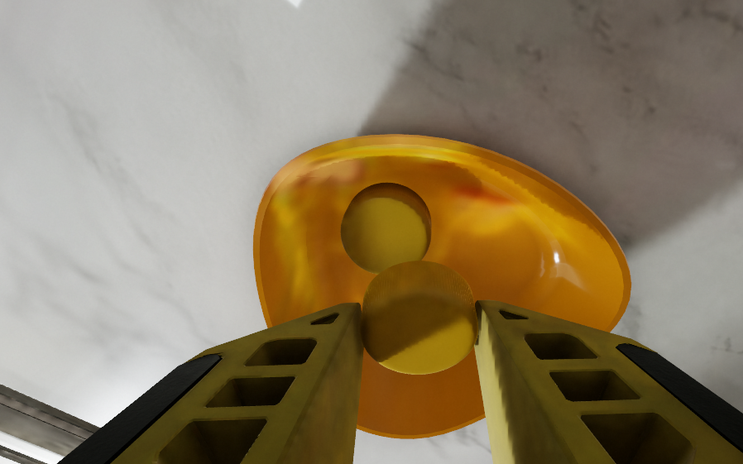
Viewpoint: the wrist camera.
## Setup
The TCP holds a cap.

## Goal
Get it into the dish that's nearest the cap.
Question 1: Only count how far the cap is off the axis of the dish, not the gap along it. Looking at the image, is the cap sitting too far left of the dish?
Yes
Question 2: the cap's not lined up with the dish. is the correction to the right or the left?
to the right
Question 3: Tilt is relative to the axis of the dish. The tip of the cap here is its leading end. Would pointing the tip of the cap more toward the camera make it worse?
Yes
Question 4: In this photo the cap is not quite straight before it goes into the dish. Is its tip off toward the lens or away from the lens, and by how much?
Toward the lens, 8°
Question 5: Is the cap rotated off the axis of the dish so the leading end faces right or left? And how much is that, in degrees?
1 degree left
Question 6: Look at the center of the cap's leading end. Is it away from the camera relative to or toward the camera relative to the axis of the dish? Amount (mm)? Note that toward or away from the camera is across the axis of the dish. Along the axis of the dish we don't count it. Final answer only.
6.2 mm toward
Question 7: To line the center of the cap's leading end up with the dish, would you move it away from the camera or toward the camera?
away
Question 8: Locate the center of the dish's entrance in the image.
(433, 309)
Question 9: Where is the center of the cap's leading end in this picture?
(418, 305)
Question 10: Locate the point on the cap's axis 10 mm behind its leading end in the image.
(419, 332)
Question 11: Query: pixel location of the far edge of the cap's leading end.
(419, 343)
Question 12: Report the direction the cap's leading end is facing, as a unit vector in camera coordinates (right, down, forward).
[-0.02, -0.51, 0.86]
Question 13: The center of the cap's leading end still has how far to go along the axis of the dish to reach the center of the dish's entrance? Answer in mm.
6.5 mm
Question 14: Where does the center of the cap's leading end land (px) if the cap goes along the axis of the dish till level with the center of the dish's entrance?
(418, 292)
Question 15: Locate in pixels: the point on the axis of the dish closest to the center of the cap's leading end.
(433, 323)
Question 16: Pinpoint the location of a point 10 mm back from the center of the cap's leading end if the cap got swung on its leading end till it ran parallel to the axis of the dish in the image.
(418, 328)
